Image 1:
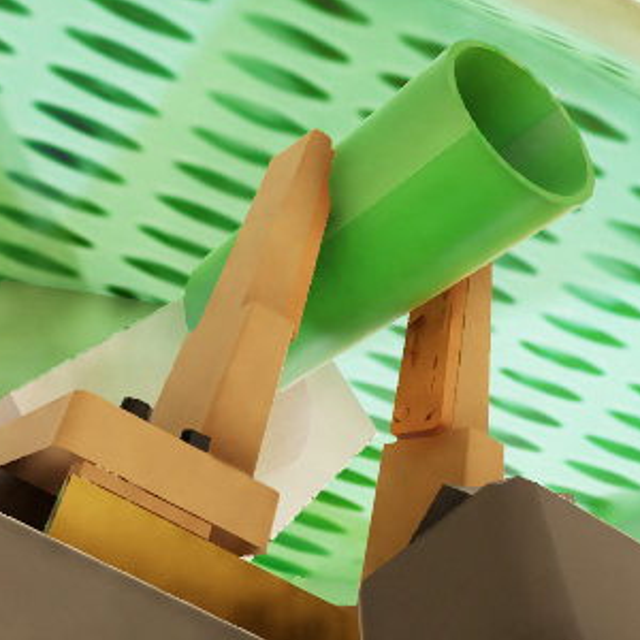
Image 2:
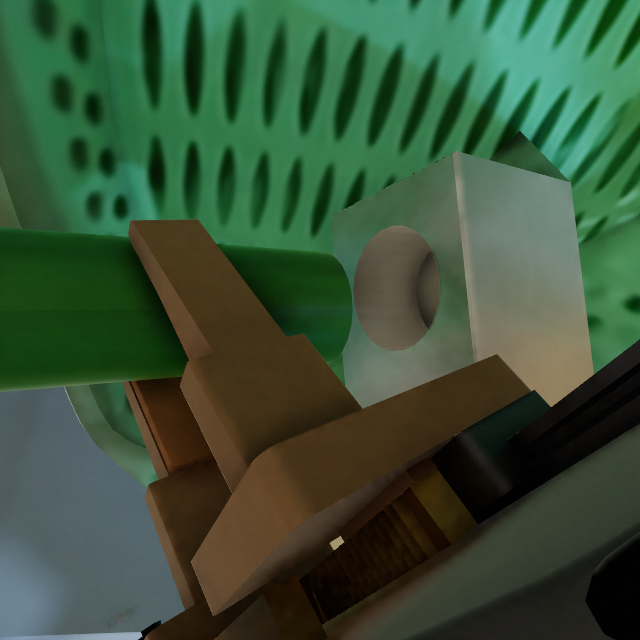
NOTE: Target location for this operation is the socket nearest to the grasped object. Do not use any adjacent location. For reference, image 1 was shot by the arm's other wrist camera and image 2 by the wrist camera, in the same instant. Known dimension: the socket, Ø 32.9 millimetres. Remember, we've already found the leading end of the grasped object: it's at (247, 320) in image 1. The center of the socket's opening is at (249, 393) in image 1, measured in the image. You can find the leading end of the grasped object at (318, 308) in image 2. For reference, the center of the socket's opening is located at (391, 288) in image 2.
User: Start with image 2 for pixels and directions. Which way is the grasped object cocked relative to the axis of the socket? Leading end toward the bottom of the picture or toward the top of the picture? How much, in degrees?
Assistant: down, 1°
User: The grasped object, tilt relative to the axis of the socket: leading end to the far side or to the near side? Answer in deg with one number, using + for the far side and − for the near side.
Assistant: -1
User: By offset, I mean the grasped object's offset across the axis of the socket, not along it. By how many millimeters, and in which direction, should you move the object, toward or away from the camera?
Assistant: 12 mm toward the camera
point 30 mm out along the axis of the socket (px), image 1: (335, 340)
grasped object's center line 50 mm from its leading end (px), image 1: (409, 200)
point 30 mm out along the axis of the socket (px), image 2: (293, 287)
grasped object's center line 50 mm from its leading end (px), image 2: (116, 309)
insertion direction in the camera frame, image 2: [0.83, -0.03, 0.55]
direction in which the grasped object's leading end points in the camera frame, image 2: [0.84, -0.02, 0.54]
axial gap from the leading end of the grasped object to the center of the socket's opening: 15 mm
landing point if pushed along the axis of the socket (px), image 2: (362, 307)
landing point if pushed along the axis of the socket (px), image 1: (208, 347)
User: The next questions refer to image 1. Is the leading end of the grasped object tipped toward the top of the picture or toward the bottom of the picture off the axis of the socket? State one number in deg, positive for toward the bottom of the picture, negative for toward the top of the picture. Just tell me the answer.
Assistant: 1
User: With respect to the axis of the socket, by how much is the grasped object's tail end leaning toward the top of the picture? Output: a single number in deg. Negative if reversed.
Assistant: 1
